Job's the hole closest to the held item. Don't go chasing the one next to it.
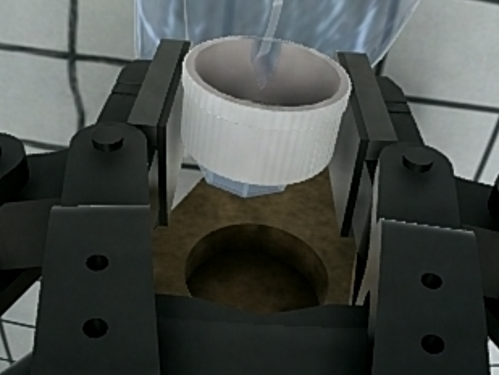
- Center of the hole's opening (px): (257,274)
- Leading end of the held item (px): (256,142)
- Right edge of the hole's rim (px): (328,286)
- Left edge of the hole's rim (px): (186,260)
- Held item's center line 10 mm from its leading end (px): (263,99)
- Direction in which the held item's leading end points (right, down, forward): [-0.13, 0.89, 0.43]
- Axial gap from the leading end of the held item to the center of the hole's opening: 28.5 mm
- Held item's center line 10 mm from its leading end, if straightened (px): (263,101)
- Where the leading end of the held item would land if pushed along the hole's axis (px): (240,239)
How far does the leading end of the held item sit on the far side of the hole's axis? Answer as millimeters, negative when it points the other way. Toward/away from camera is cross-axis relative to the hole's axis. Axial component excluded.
+9.5
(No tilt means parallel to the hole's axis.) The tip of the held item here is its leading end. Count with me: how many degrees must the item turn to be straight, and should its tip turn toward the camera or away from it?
4 degrees, away from the camera.
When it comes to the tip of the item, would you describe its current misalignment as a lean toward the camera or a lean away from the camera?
Toward
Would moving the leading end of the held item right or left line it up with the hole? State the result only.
Right
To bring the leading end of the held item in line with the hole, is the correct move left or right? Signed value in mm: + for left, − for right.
-5.2
